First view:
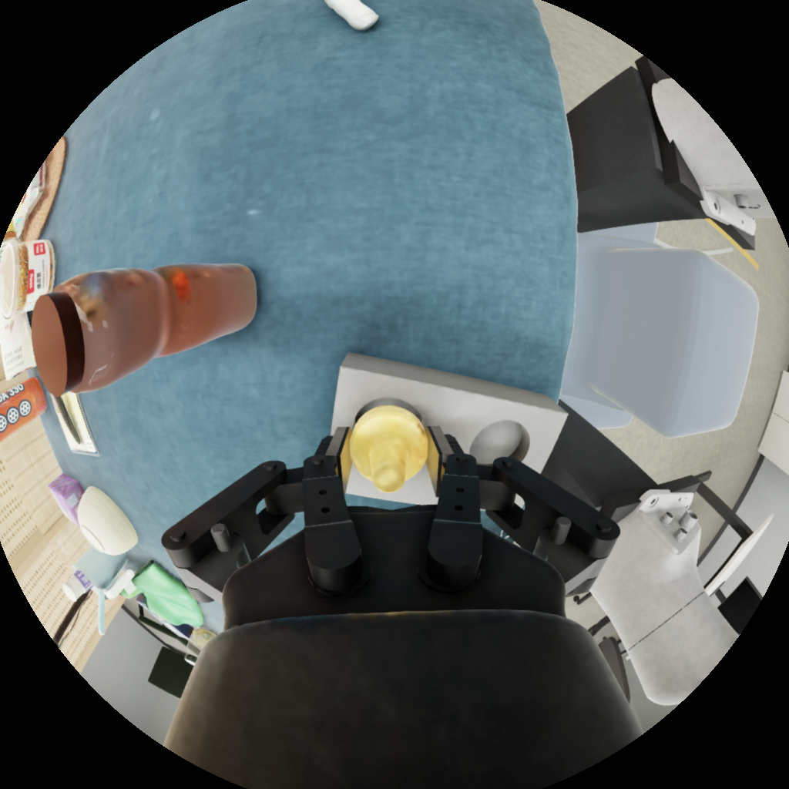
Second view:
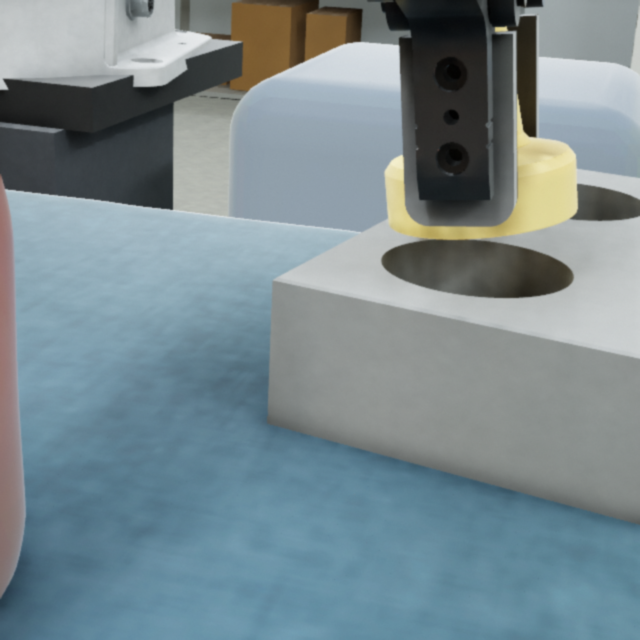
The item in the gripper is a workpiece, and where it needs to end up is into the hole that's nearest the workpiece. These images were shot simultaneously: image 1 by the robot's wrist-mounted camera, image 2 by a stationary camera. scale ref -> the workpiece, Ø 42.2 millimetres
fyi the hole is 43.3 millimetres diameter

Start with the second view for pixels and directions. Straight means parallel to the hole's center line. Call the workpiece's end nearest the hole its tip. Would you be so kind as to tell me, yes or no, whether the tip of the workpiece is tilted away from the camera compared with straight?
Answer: No
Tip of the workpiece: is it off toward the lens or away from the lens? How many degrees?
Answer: Toward the lens, 2°
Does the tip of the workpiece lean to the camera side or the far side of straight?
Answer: It leans to the camera side, by 2°.
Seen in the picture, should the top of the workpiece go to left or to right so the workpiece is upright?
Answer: right
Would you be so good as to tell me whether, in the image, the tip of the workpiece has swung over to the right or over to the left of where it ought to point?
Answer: It has swung 11° over to the right.
